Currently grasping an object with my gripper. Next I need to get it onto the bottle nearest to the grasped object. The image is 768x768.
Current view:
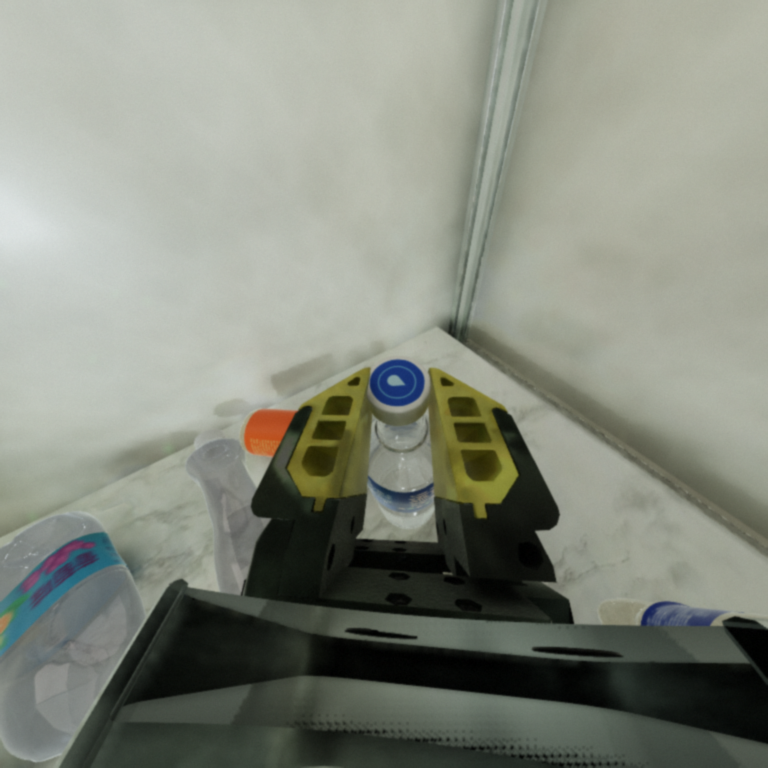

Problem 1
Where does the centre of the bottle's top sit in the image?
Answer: (400, 412)

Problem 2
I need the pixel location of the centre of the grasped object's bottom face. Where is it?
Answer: (398, 397)

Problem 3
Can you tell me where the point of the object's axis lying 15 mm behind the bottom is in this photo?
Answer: (396, 381)

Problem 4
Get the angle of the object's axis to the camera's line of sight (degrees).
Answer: 27 degrees

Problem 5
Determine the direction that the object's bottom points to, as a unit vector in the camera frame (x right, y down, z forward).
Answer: [0.09, 0.51, 0.86]

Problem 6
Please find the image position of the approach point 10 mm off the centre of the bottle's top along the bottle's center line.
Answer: (399, 401)

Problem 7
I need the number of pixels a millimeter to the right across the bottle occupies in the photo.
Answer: 1.9

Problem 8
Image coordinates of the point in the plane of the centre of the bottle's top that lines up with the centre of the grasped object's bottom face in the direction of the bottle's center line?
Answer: (399, 408)

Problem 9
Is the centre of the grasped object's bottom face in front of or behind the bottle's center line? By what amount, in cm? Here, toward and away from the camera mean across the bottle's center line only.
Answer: Behind, 0.27 cm

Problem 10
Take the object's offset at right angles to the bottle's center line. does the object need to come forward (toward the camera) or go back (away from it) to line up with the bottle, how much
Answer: forward, 2.7 mm

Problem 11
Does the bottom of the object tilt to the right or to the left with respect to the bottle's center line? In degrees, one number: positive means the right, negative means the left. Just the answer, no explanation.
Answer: 0

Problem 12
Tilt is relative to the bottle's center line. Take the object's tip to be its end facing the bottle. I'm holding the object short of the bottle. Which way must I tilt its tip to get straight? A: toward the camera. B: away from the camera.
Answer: A

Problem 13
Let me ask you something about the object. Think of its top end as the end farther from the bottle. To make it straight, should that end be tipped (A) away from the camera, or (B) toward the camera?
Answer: A
